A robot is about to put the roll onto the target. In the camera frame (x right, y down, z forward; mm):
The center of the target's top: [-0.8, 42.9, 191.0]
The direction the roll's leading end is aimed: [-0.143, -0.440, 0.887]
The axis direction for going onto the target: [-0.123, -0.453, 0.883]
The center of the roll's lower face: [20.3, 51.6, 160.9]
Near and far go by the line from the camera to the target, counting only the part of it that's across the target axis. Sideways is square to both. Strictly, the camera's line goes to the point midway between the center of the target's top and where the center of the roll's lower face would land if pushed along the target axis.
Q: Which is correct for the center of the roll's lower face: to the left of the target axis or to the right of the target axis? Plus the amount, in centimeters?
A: right, 1.80 cm
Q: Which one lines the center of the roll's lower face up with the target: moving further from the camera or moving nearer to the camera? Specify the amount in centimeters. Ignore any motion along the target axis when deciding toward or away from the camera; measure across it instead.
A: further, 0.23 cm
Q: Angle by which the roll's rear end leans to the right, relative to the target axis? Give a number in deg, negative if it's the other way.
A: 1
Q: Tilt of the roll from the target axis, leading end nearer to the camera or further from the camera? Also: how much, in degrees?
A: further, 1°
